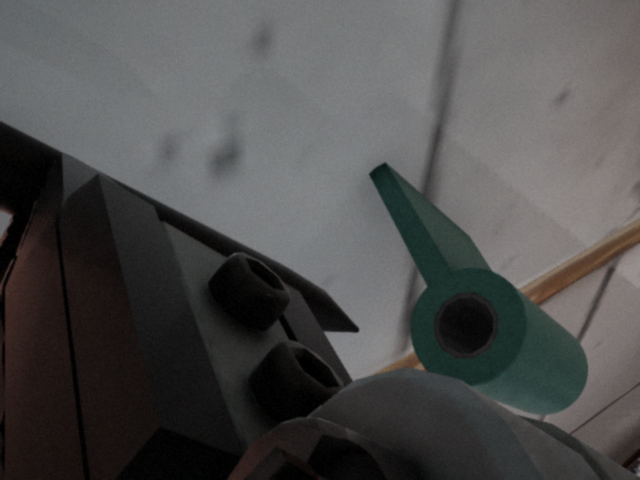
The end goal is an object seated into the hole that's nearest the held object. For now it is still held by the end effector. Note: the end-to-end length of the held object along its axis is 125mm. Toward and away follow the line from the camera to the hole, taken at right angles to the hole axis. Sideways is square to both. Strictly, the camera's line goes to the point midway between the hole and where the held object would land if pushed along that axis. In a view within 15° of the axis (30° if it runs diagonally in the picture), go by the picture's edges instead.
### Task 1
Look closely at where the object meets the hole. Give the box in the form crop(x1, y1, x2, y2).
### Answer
crop(230, 170, 540, 480)
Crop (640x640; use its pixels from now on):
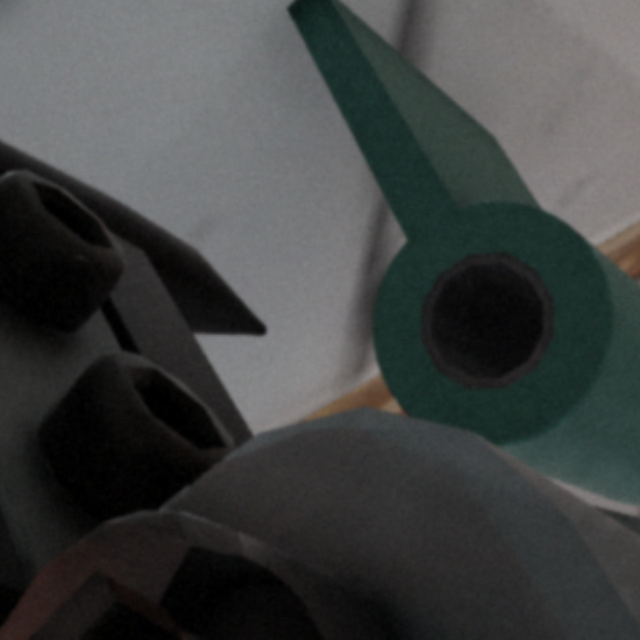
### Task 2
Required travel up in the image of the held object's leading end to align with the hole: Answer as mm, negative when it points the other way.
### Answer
10.1
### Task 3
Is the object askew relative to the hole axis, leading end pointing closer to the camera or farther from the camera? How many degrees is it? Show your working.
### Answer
If it were straight, the object would be seen about 30° from end-on
It's seen about 38° from end-on
Its back end leans 38 - 30 = 8° farther from the camera, so its leading end points closer to the camera
Answer: closer, 8°
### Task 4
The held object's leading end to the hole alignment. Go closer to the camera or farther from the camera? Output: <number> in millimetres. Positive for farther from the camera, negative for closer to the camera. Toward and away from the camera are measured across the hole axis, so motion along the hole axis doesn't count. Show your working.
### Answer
Leading end at (262, 330), hole at (486, 320)
Gap along the axis ≈ 29.4 mm
Pushed straight in, it lands at (392, 384)
Its miss has a component of 56.8 px farther from the camera
Scale that way ≈ 9.15 px/mm
Offset = 56.8 / 9.15 = 6.2 mm
Answer: -6.2
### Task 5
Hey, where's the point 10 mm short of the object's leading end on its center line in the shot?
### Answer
(194, 299)
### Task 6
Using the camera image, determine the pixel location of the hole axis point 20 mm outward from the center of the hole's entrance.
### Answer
(411, 277)
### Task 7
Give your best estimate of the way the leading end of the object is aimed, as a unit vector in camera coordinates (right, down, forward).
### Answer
[0.60, 0.35, 0.72]
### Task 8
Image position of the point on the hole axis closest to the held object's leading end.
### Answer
(370, 253)
